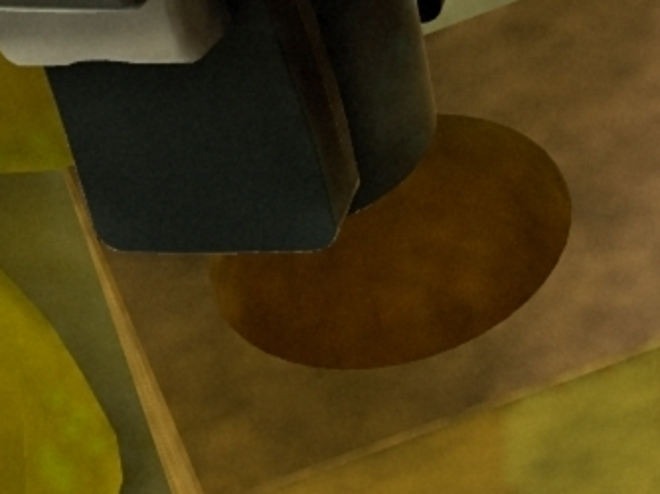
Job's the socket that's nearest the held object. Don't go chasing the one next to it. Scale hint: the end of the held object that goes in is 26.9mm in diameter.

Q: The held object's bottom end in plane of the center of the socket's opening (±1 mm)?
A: No

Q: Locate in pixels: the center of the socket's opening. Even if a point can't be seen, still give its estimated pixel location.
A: (389, 239)

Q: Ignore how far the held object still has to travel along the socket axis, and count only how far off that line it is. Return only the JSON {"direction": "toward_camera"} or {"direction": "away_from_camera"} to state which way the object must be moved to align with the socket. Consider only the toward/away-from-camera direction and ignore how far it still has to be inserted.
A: {"direction": "away_from_camera"}

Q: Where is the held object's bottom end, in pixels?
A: (281, 137)

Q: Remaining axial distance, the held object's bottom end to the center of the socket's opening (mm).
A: 16 mm

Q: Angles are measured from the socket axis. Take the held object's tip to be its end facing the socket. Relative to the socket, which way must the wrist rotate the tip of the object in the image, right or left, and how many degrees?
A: Right, 5 degrees

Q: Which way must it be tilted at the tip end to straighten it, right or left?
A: right

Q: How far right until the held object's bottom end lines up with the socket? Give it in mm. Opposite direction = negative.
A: 6

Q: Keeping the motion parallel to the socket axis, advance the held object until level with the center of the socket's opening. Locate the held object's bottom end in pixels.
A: (324, 275)

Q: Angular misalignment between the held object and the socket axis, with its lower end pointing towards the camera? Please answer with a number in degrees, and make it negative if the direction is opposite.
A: 1

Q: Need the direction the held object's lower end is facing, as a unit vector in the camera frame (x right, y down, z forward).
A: [0.18, 0.75, 0.63]

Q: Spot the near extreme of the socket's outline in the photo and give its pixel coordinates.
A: (426, 358)

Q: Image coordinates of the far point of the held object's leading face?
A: (253, 45)
